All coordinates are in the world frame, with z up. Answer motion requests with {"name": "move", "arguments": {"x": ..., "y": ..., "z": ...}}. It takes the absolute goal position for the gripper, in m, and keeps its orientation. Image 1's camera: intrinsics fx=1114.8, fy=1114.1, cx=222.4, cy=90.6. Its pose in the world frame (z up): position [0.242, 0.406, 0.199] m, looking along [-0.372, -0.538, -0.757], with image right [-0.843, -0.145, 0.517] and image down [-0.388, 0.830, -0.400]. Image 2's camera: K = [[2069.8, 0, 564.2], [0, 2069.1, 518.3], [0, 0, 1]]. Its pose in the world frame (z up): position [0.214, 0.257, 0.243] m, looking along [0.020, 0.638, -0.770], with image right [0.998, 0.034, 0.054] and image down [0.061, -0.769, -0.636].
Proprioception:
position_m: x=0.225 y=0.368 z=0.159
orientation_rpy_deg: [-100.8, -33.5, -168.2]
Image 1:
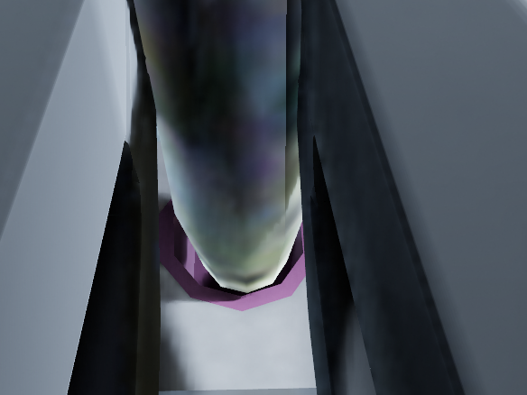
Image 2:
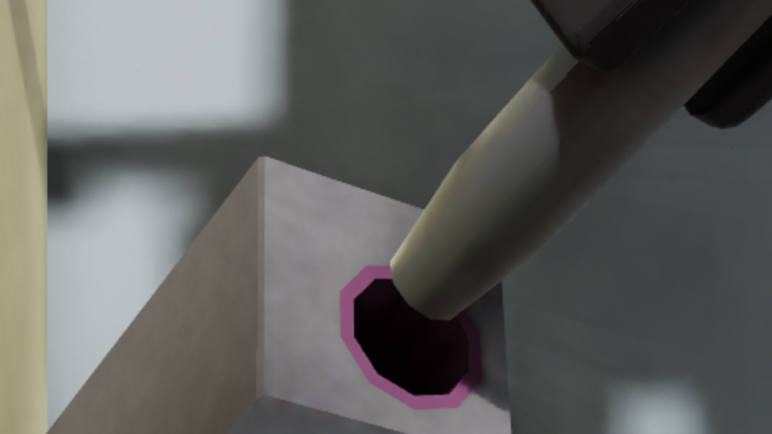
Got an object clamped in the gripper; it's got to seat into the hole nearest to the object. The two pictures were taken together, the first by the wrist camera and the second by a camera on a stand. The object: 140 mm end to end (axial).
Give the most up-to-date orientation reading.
[-100.8, -33.5, -168.2]

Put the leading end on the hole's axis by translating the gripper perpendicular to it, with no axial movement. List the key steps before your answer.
Now at x=0.225 y=0.368 z=0.159
Move by x=0.001 y=-0.003 z=-0.001
x: 0.225 + 0.001 = 0.226
y: 0.368 - 0.003 = 0.365
z: 0.159 - 0.001 = 0.158
Answer: {"name": "move", "arguments": {"x": 0.226, "y": 0.365, "z": 0.158}}

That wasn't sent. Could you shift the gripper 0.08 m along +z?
{"name": "move", "arguments": {"x": 0.225, "y": 0.368, "z": 0.239}}
